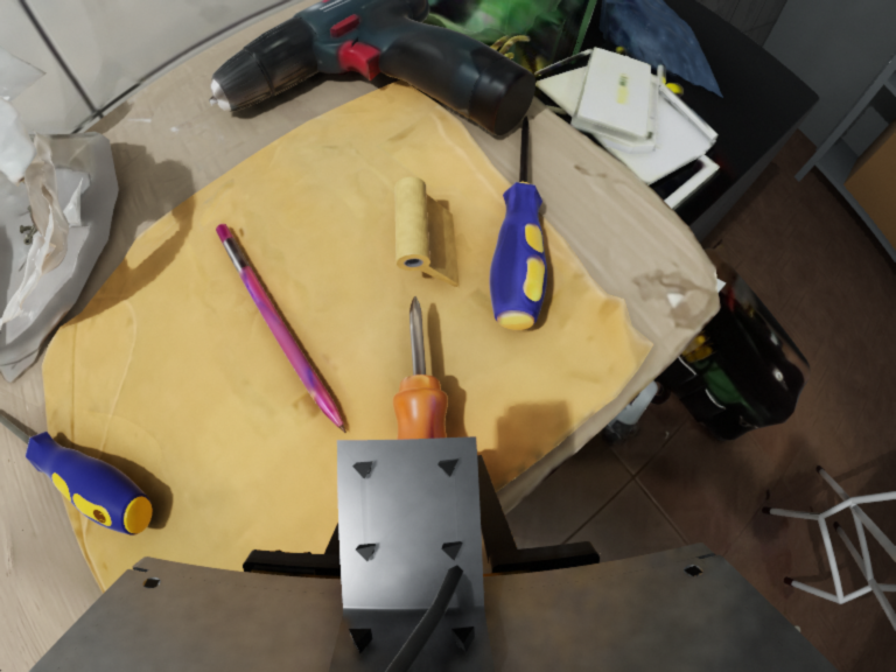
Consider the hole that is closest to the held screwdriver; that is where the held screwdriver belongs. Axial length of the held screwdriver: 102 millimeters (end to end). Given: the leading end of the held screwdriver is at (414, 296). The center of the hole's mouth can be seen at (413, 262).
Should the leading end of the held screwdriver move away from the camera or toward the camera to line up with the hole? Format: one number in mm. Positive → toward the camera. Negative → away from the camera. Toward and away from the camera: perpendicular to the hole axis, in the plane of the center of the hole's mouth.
+9

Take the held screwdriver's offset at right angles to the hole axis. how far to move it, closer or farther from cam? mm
closer, 9 mm

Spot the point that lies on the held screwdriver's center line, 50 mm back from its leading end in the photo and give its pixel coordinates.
(419, 403)

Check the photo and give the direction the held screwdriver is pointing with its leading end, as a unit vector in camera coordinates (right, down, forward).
[-0.06, -0.94, 0.35]

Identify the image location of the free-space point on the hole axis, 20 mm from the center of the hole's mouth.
(415, 302)

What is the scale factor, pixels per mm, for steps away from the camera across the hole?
1.1

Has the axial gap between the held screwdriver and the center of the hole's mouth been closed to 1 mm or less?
no

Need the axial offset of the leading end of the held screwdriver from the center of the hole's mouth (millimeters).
13 mm

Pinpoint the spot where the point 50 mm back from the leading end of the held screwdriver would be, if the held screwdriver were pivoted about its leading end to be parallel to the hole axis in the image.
(420, 403)

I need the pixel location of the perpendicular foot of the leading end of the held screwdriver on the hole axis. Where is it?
(414, 287)

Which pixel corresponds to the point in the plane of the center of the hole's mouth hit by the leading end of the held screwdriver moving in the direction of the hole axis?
(413, 272)

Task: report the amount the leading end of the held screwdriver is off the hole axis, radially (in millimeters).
9 mm
